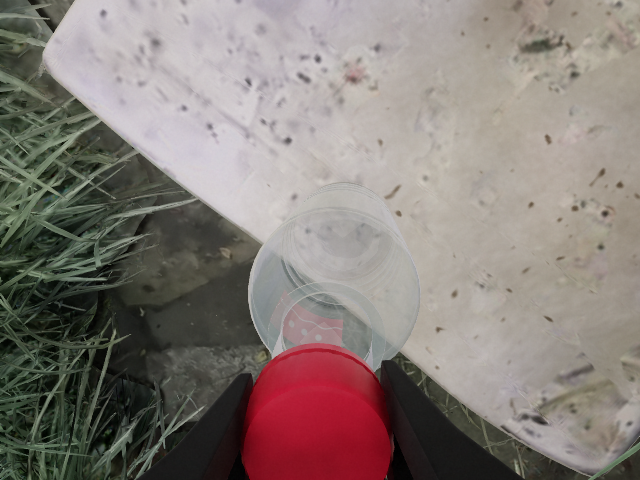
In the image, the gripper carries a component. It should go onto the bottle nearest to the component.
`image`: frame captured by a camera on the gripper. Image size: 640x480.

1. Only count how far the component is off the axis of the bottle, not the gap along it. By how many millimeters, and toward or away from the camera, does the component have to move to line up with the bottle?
7.6 mm toward the camera.
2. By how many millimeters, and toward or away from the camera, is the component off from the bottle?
7.6 mm away from the camera.
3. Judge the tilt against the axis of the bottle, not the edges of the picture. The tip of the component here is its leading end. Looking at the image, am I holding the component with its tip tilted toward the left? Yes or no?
Yes
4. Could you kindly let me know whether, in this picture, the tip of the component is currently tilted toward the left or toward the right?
The tip is tilted toward the left.
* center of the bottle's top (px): (321, 366)
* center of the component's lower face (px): (317, 405)
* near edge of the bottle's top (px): (329, 318)
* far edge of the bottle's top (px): (314, 411)
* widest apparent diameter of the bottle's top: 102 px
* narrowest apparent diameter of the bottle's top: 93 px
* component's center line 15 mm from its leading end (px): (317, 445)
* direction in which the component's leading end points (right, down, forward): [0.00, -0.19, 0.98]
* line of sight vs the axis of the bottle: 27°
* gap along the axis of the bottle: 5.1 mm
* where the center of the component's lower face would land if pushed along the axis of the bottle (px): (319, 394)
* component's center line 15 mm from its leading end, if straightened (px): (311, 445)
